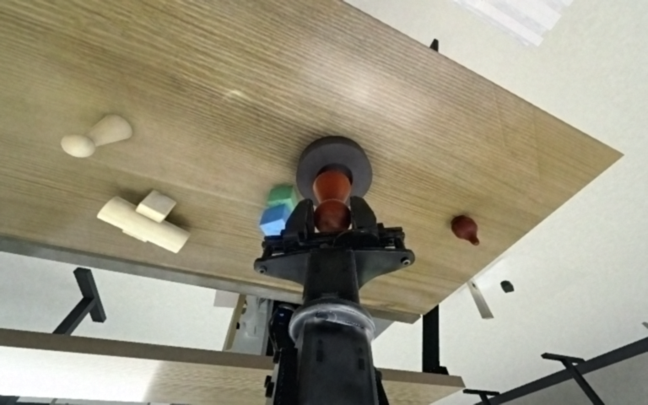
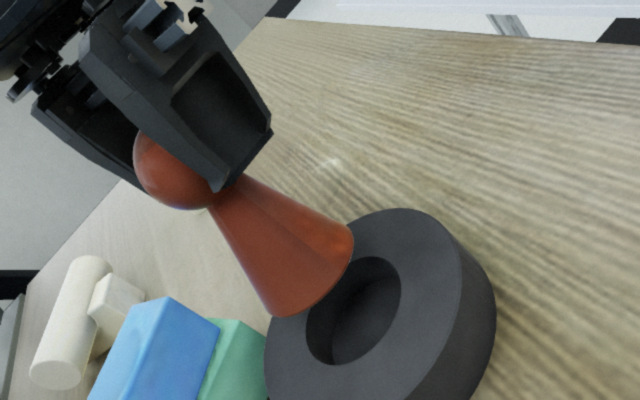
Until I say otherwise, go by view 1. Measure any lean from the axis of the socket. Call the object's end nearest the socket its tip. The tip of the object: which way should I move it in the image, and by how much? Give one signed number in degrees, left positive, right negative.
3°
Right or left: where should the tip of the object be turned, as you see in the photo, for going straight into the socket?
left
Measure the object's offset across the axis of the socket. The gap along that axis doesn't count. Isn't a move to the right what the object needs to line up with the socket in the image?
Yes
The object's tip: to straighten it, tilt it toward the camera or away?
Toward, by 6°.
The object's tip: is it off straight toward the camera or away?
Away, by 6°.
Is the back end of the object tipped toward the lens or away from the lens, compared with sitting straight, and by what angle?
Toward the lens, 6°
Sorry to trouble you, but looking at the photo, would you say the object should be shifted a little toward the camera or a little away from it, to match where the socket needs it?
away
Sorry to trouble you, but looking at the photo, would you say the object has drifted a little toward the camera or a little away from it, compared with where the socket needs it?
toward
